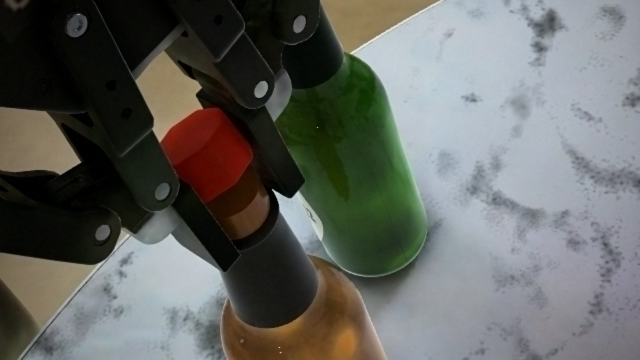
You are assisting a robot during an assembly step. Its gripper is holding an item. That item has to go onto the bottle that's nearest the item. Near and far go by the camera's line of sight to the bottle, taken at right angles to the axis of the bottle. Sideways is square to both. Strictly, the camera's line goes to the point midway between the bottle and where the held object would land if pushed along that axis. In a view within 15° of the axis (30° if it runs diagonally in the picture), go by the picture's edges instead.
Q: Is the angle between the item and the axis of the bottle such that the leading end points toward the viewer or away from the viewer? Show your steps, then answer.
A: If it were straight, the item would be seen about 41° from end-on
It's seen about 63° from end-on
Its top leans 63 - 41 = 22° away from the viewer, so its leading end points toward the viewer
=> toward
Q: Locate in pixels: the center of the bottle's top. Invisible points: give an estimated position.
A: (224, 188)
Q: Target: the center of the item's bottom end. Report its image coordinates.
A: (216, 172)
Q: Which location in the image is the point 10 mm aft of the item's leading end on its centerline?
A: (195, 147)
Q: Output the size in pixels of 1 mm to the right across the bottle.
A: 3.6
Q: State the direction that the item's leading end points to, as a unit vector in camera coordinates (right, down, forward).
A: [0.53, 0.67, 0.52]
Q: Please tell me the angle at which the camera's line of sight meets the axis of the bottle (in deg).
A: 40 degrees
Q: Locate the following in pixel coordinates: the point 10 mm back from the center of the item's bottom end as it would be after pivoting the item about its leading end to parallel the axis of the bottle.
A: (204, 151)
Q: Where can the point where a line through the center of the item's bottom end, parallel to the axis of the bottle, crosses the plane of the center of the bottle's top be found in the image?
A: (225, 189)
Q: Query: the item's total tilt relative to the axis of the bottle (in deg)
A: 24 degrees
